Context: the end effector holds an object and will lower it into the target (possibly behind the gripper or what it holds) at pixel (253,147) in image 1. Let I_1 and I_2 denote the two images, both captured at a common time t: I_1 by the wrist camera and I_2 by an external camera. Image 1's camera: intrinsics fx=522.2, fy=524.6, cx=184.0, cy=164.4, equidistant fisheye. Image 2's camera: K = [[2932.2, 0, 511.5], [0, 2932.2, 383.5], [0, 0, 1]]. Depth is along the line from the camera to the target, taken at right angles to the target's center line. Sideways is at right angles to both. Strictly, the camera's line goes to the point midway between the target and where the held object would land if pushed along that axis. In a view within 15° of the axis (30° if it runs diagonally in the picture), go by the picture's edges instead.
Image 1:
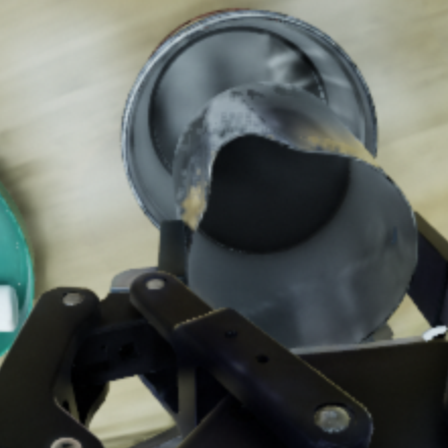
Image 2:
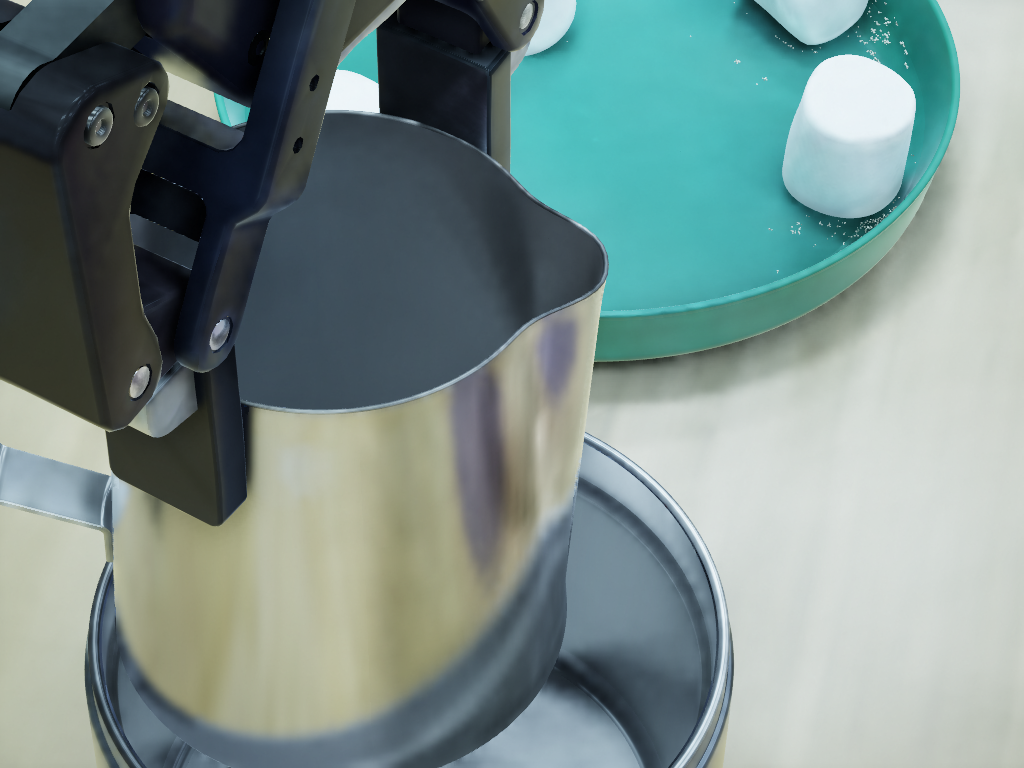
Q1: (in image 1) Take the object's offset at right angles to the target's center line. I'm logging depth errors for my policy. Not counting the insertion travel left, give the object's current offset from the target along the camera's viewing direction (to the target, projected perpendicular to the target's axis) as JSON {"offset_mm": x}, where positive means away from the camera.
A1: {"offset_mm": 12}

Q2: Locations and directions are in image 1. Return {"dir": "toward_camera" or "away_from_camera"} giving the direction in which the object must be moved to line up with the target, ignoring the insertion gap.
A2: {"dir": "toward_camera"}
